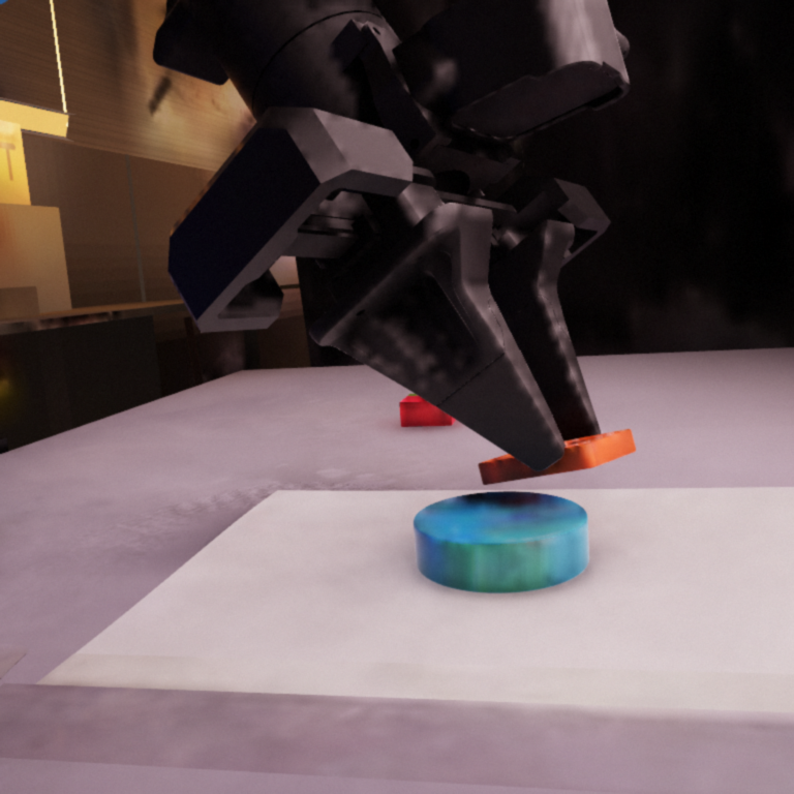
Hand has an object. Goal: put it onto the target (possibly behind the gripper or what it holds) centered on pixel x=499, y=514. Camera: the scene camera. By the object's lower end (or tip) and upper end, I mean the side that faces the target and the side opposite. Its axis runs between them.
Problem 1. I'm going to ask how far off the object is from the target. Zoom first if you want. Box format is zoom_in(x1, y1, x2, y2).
zoom_in(280, 300, 750, 770)
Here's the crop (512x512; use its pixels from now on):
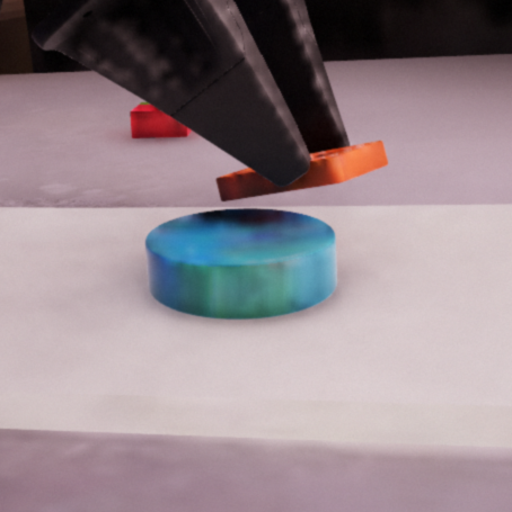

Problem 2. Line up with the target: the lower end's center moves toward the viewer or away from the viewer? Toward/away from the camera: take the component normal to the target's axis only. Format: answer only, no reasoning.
Toward

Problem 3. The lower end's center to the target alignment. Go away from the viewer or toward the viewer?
Toward

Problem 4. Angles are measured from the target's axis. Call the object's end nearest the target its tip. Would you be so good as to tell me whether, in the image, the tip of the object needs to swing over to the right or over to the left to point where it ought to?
It needs to swing 12° over to the left.

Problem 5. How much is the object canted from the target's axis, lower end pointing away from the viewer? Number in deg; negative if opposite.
-9

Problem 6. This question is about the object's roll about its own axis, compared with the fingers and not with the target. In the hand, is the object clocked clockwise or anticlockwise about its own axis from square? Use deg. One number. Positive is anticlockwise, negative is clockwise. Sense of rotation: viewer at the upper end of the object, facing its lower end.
-13

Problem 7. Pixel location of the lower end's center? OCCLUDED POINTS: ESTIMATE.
[302, 183]

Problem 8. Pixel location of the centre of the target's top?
[238, 233]

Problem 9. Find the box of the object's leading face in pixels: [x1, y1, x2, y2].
[217, 163, 392, 202]

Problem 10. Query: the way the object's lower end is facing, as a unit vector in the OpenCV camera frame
[0.24, 0.97, -0.04]

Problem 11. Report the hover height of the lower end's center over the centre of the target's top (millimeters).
9.7 mm

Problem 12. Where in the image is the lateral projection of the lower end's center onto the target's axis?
[236, 199]

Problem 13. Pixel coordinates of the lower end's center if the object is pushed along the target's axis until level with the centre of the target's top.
[304, 216]

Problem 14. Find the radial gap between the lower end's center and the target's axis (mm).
23.6 mm
